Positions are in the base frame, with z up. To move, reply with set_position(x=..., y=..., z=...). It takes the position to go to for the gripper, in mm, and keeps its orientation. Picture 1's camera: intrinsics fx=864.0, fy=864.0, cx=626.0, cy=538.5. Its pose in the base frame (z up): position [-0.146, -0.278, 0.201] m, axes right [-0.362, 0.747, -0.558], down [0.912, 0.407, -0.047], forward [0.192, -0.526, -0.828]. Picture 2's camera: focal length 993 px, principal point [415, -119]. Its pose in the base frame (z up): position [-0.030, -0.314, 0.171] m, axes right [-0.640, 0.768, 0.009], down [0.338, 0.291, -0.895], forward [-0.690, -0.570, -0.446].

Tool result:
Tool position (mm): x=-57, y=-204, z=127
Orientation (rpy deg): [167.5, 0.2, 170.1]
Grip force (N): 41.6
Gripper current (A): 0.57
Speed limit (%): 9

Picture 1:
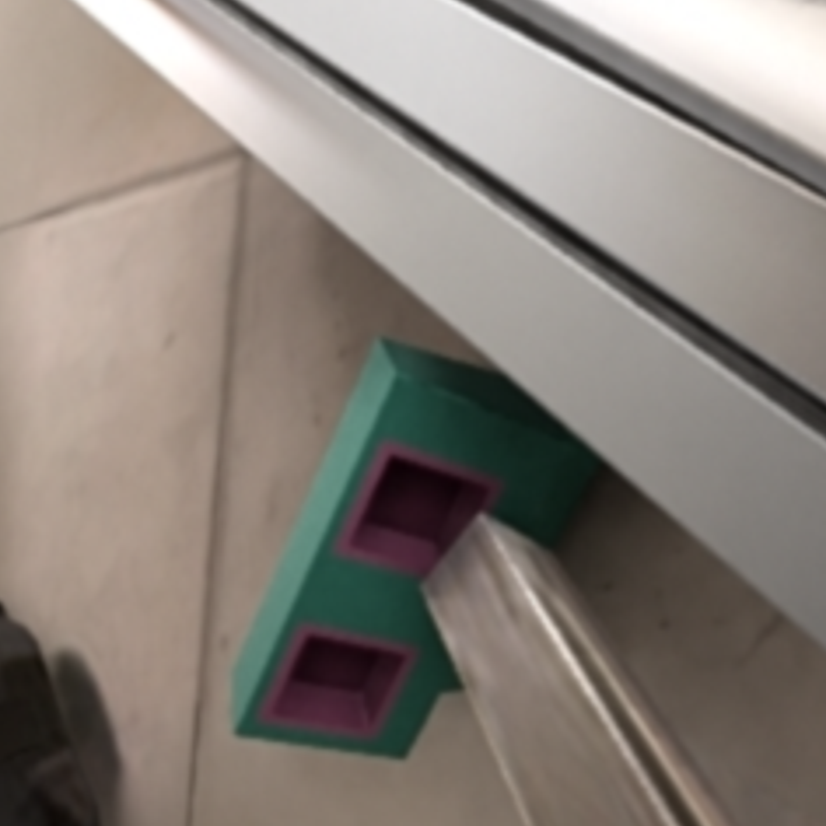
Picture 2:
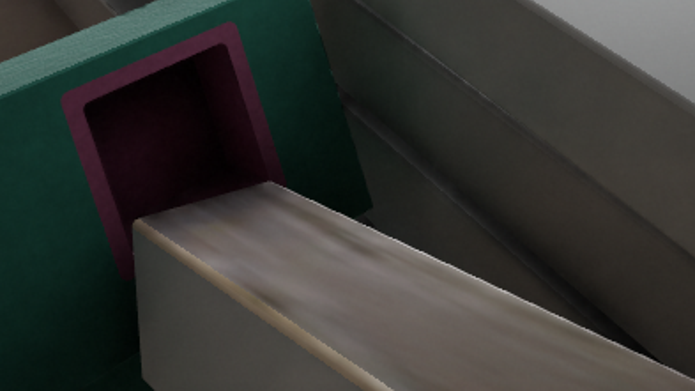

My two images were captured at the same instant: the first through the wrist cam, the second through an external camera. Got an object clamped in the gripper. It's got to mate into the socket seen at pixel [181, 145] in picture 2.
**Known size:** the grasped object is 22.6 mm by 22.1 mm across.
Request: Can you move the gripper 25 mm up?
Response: set_position(x=-57, y=-204, z=152)
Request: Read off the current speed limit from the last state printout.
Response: 9%
